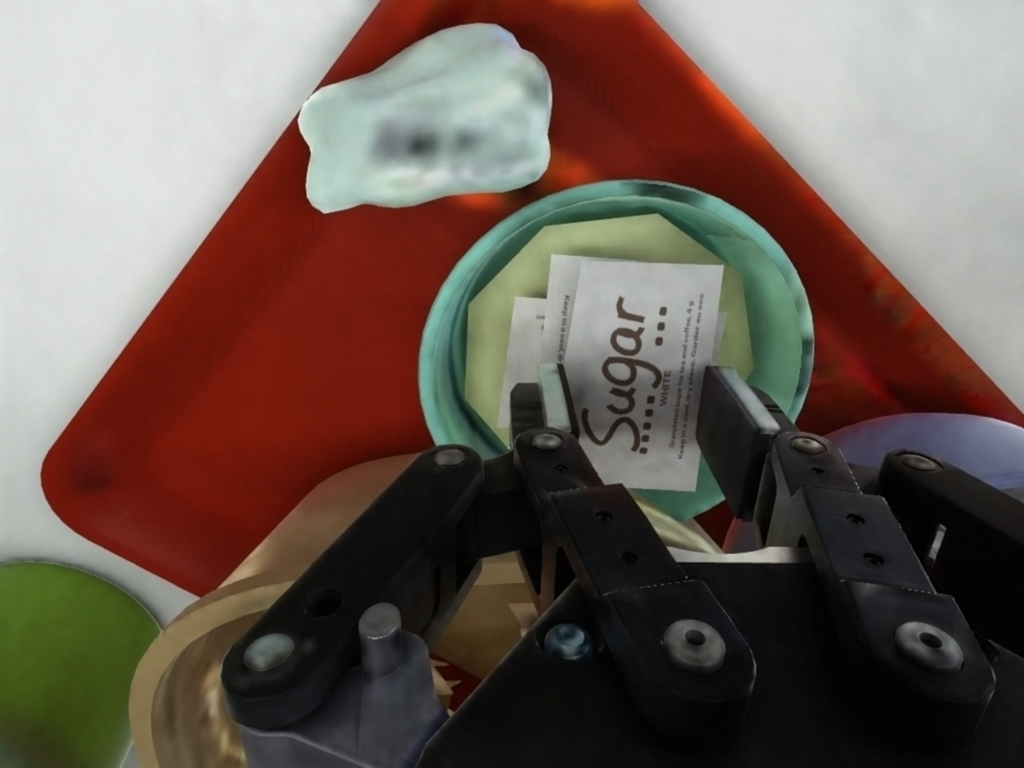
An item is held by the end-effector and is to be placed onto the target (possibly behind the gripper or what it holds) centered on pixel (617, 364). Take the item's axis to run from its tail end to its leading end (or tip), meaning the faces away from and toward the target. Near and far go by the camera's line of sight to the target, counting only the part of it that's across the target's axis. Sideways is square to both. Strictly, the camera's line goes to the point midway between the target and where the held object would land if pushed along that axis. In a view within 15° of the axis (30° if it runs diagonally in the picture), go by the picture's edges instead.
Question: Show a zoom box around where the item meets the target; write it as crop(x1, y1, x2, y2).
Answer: crop(360, 100, 770, 510)
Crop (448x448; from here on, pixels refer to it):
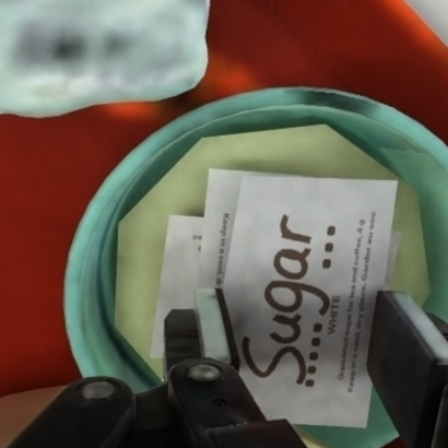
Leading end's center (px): [299, 311]
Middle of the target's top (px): [281, 288]
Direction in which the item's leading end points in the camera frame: [-0.02, -0.46, 0.89]
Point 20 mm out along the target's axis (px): [295, 325]
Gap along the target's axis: 17.8 mm
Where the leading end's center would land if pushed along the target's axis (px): [286, 280]
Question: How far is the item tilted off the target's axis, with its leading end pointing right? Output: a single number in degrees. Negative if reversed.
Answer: 0
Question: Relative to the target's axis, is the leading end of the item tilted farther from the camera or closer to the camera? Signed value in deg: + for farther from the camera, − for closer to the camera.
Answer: 0
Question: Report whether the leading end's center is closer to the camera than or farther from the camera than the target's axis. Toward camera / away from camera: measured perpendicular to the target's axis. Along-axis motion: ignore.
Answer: Closer
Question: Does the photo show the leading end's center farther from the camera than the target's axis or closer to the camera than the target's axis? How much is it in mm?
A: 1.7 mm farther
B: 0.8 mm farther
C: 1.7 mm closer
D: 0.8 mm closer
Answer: C
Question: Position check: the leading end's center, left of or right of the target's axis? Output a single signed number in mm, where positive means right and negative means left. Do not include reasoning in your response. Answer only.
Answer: 2.0
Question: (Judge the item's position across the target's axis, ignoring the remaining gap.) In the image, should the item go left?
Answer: Yes
